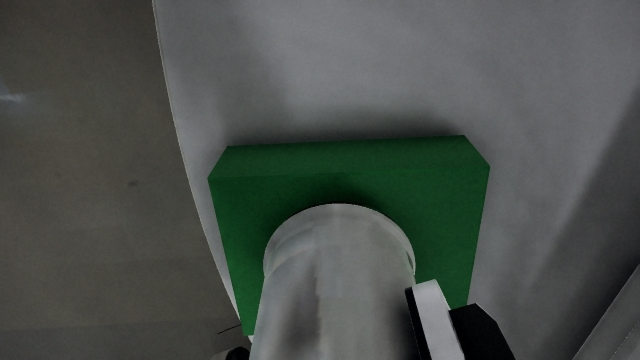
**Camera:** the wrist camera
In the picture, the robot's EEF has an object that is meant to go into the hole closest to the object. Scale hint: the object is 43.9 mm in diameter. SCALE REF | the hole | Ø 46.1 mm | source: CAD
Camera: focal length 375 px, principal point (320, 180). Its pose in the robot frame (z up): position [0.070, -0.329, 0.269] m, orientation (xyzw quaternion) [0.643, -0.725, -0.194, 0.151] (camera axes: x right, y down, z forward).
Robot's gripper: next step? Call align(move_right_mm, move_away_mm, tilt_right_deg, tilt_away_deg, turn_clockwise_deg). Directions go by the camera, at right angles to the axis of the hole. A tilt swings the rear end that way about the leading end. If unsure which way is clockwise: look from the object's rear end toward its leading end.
align(0.0, 6.2, 0, -1, 0)
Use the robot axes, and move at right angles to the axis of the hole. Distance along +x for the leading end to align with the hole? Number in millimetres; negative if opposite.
-6.1
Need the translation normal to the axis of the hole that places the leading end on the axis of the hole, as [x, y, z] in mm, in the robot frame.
[-6.1, 0.5, 0.0]
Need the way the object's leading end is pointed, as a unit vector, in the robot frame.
[0.01, 0.00, -1.00]
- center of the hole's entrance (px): (338, 261)
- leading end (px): (338, 264)
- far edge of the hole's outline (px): (339, 312)
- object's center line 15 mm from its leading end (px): (339, 303)
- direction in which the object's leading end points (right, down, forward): [0.03, -0.48, 0.87]
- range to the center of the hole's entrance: 12.4 cm
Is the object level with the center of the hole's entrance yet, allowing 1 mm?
no
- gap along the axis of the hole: 8.3 mm
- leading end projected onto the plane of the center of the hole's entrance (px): (338, 246)
